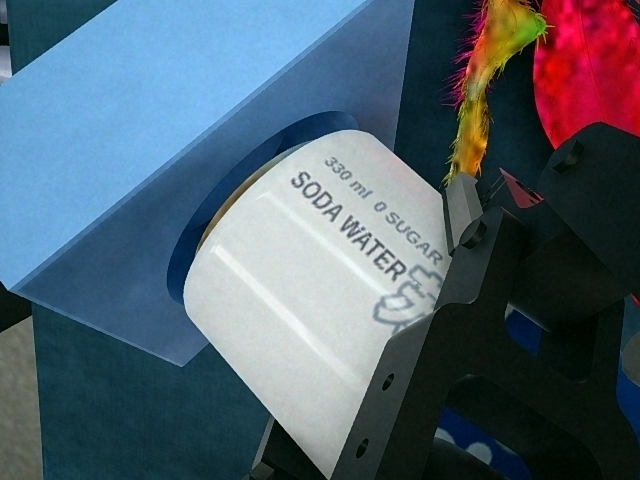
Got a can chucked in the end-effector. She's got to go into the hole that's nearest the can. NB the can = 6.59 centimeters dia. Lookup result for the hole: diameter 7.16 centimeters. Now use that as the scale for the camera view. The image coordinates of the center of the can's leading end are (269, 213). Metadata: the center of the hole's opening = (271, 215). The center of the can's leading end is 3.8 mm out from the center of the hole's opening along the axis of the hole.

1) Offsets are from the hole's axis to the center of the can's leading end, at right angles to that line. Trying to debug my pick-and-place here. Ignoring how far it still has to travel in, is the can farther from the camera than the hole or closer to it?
Closer
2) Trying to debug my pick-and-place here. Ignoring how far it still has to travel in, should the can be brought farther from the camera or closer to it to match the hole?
Farther
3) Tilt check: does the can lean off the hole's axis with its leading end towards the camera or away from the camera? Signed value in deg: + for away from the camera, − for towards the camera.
0.1
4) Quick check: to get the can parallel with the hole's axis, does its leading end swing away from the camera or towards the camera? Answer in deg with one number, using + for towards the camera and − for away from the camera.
0.1
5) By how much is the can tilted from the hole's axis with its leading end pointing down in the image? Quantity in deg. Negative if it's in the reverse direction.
-0.8
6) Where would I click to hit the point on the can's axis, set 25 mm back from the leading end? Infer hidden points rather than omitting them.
(334, 279)
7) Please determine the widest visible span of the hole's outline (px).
255
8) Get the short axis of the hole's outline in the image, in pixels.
99
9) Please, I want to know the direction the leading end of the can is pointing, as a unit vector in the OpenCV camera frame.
[-0.68, -0.67, 0.29]
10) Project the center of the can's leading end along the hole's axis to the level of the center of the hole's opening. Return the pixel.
(260, 204)
